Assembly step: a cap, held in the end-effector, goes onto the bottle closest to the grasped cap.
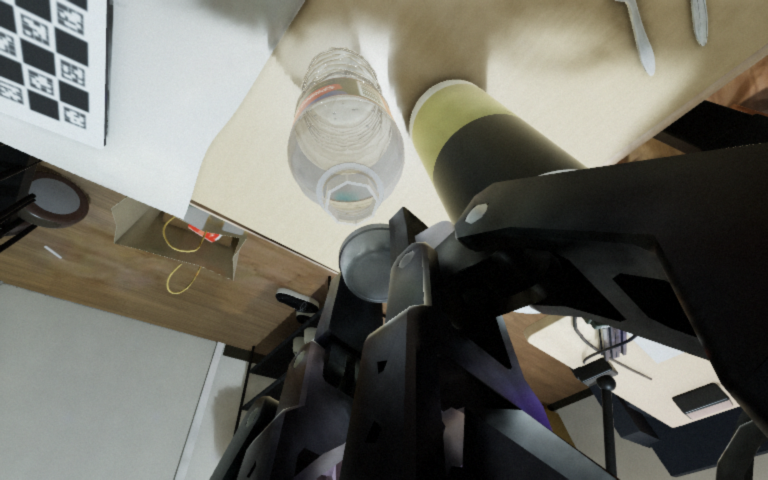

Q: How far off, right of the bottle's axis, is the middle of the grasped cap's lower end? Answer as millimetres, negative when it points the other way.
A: 8

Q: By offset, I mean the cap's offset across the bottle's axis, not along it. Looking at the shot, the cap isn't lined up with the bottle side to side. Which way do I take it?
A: Left

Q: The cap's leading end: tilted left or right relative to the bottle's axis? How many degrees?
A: 0°

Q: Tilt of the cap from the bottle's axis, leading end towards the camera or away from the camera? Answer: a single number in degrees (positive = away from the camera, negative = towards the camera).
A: 10

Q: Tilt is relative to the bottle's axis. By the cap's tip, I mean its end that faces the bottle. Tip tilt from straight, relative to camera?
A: 10° away from the camera.

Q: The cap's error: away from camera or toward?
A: Away from the camera.
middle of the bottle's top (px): (351, 205)
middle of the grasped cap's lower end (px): (378, 257)
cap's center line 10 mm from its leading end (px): (381, 273)
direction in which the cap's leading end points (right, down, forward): [-0.11, -0.51, 0.85]
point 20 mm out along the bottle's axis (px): (354, 233)

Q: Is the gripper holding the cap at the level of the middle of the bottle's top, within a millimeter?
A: no
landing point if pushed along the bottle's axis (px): (370, 210)
